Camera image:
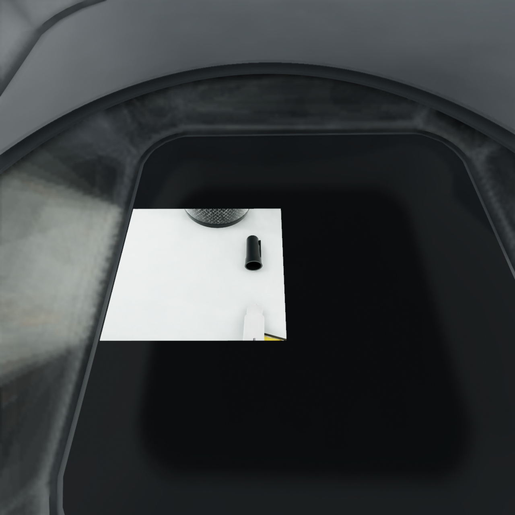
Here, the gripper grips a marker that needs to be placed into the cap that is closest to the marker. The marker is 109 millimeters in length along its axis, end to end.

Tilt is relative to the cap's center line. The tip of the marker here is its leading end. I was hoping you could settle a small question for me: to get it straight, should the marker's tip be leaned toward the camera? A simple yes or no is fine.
Yes

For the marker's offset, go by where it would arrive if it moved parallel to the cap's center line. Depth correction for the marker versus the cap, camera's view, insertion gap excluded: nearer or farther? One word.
nearer

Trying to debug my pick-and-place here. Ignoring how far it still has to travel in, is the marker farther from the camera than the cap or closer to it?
Farther

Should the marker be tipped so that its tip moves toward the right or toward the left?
Its tip should move toward the left.

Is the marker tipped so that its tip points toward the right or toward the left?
Its tip points toward the right.

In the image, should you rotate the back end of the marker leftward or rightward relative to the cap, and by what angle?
Rightward, 3°
